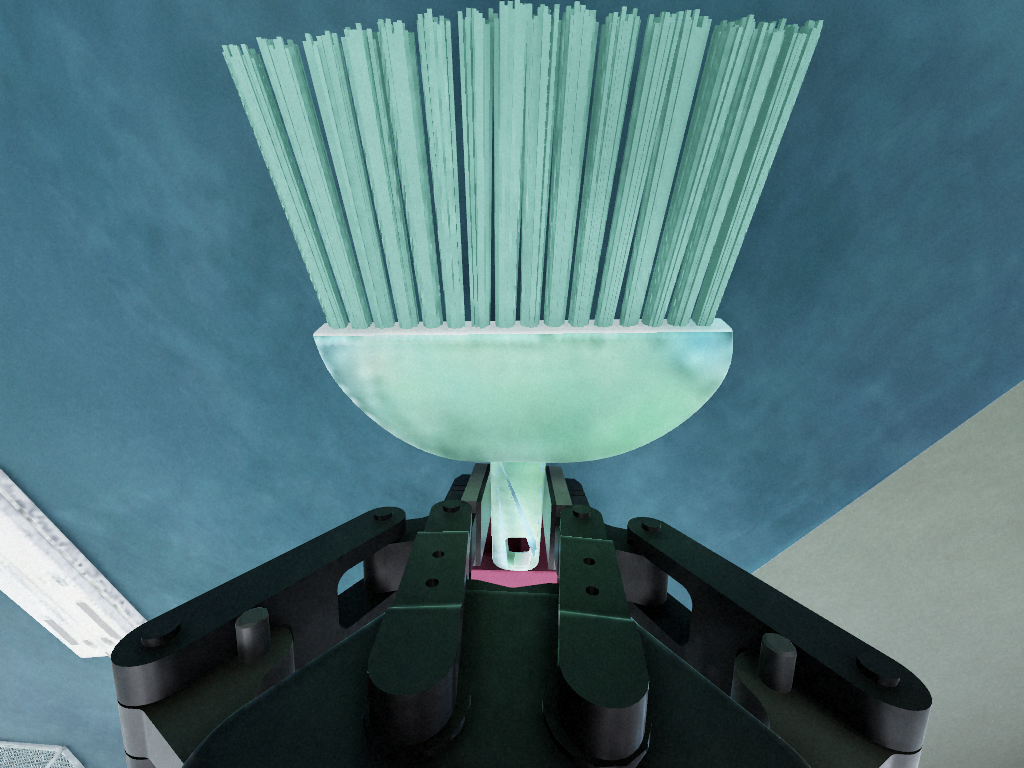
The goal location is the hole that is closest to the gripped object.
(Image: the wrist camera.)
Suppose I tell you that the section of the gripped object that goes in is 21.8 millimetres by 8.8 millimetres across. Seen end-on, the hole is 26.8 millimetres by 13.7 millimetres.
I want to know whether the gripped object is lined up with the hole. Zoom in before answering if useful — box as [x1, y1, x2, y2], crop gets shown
[370, 350, 660, 640]
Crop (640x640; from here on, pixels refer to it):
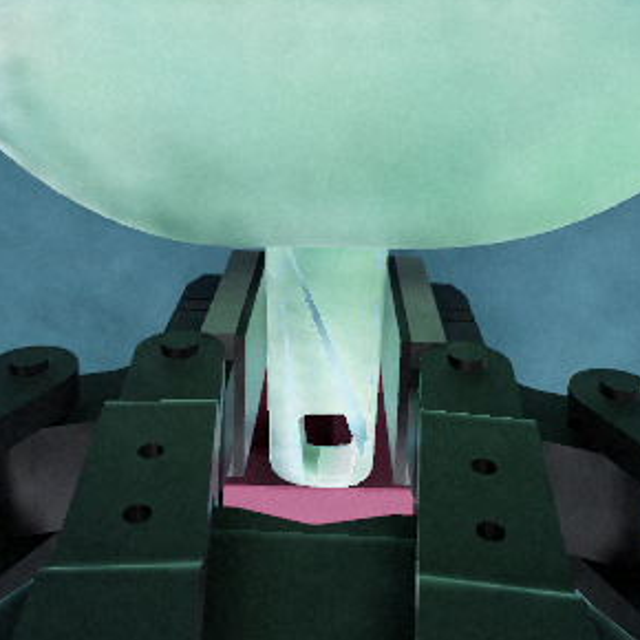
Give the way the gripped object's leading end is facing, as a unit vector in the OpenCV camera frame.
[-0.01, 0.83, 0.55]
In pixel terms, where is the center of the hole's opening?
(276, 429)
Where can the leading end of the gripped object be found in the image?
(322, 471)
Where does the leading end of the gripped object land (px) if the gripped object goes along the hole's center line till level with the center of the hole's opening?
(322, 474)
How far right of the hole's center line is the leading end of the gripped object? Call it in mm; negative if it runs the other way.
11
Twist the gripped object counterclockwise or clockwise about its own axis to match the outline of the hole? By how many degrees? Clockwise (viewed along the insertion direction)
Counterclockwise, 1°
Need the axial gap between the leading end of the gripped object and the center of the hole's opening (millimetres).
1 mm
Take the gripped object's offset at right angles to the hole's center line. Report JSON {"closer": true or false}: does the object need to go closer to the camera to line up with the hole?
{"closer": false}
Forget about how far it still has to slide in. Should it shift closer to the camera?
No
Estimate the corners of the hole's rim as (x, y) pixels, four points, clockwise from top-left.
(223, 404), (333, 407), (334, 455), (216, 452)
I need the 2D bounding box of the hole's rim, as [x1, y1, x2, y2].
[216, 404, 334, 455]
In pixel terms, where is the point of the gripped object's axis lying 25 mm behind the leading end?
(324, 401)
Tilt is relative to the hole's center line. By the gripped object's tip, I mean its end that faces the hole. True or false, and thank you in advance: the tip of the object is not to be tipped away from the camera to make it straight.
True
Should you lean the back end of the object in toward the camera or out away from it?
away
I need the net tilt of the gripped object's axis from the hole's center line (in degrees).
8°
